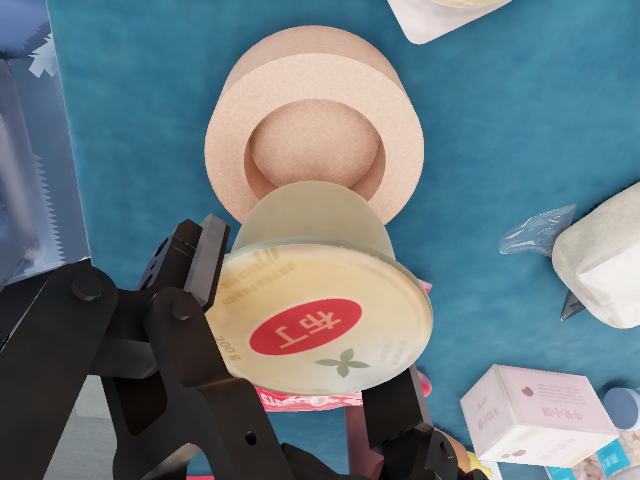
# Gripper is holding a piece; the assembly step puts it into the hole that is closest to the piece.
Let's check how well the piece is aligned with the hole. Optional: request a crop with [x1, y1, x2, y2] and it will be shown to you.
[170, 50, 540, 420]
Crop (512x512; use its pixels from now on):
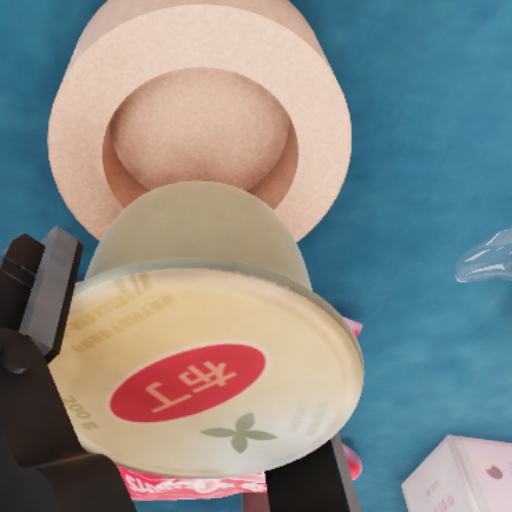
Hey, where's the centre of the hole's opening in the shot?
[200, 162]
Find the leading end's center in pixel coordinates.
[199, 255]
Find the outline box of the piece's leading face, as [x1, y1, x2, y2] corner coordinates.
[109, 178, 290, 317]
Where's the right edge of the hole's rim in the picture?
[298, 159]
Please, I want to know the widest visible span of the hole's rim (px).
197
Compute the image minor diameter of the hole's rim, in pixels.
172
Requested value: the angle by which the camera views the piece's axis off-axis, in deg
40
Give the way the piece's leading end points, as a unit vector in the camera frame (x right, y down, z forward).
[0.02, -0.65, 0.76]
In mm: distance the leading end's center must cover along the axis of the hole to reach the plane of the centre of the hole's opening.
32.1 mm
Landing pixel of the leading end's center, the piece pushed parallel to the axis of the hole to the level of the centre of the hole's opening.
[198, 194]
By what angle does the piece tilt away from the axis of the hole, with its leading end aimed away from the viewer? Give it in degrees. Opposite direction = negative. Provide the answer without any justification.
0
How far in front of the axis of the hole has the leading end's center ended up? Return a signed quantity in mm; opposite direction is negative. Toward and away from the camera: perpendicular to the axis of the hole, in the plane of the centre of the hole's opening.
-12.3
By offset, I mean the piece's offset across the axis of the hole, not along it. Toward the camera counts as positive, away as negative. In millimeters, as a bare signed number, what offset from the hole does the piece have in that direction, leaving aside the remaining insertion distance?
-12.3
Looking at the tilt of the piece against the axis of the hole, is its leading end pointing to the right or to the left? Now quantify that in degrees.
3° right
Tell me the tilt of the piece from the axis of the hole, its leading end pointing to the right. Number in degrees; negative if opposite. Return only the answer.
+3
